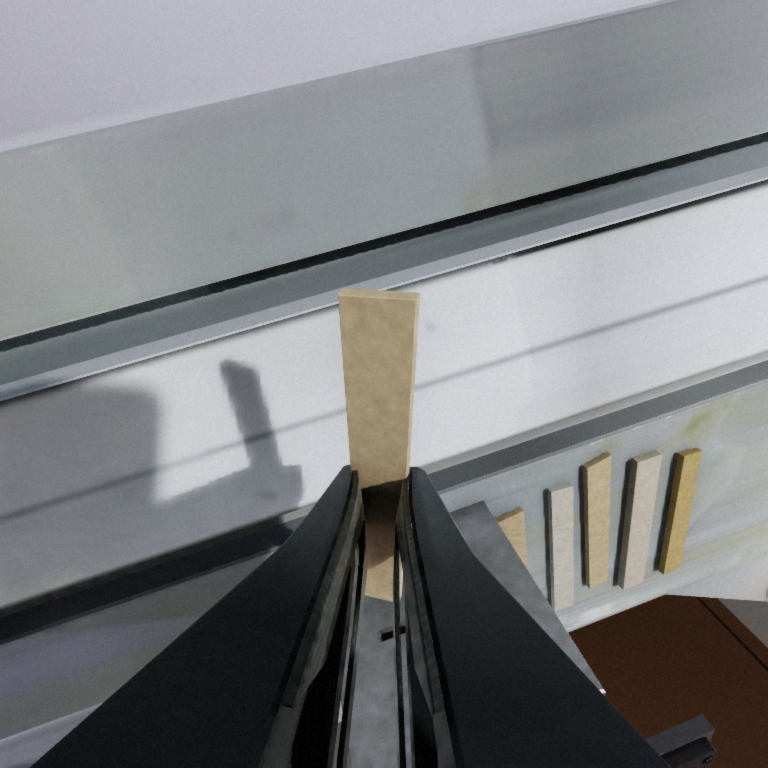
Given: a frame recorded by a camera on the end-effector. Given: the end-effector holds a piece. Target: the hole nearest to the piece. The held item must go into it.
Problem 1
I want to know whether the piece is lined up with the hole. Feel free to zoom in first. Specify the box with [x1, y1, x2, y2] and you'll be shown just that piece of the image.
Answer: [240, 510, 480, 750]
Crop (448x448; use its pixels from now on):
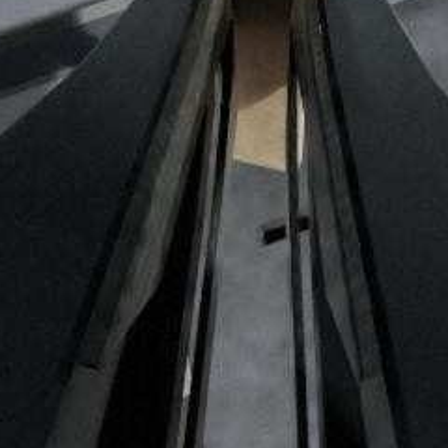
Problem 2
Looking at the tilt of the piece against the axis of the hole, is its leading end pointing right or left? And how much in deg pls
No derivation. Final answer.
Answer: left, 10 deg
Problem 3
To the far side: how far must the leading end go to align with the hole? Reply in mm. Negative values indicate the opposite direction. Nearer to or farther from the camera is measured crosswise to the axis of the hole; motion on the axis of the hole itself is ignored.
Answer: 6.3
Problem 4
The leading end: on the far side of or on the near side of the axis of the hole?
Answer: near side
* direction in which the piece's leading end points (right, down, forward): [0.01, 0.81, 0.58]
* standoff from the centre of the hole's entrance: 29.0 mm
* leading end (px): [262, 158]
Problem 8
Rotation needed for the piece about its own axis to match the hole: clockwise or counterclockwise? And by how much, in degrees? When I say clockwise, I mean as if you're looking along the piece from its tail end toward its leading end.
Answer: counterclockwise, 31 deg
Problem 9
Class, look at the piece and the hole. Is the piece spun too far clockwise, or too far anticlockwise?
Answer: clockwise
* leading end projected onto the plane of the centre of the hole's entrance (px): [300, 260]
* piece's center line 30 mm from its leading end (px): [260, 32]
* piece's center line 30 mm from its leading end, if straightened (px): [212, 23]
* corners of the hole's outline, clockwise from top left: [259, 226], [326, 200], [332, 219], [264, 246]
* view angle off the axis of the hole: 31 deg
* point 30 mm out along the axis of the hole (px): [257, 116]
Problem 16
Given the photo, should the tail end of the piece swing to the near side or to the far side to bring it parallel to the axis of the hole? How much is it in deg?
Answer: far side, 8 deg
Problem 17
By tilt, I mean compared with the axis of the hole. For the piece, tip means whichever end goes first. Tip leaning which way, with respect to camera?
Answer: Away from the camera.
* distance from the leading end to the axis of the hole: 6.5 mm
